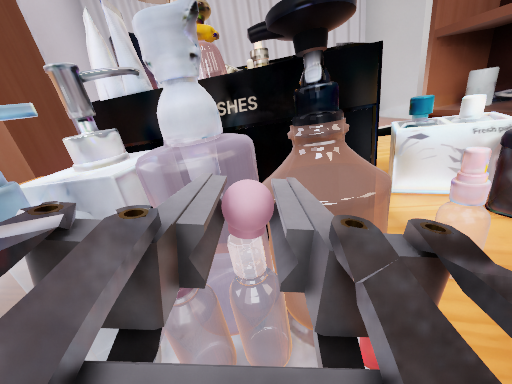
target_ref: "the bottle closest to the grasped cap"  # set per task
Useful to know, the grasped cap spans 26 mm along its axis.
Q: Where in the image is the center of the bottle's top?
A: (244, 235)

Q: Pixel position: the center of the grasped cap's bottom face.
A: (246, 228)

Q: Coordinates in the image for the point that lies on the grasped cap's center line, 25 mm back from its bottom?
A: (249, 182)

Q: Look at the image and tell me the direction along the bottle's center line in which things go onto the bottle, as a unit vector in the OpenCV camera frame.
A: [0.16, 0.91, 0.38]

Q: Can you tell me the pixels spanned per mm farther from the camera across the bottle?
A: 1.1

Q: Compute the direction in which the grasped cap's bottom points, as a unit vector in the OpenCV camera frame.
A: [-0.06, 0.91, 0.41]

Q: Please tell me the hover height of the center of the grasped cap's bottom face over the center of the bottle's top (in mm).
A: 4 mm

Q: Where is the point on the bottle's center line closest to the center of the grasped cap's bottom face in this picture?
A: (242, 228)

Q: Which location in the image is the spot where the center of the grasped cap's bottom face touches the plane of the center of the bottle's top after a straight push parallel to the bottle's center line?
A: (248, 235)

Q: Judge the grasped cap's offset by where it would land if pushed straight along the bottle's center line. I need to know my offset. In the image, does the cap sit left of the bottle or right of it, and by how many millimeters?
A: Right of it, 2 mm

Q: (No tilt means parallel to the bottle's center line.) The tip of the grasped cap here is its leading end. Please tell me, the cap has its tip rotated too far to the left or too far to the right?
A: Too far to the left.

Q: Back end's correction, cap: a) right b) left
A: b

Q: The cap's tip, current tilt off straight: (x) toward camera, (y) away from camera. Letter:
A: y

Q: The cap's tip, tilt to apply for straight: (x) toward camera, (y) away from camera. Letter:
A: x
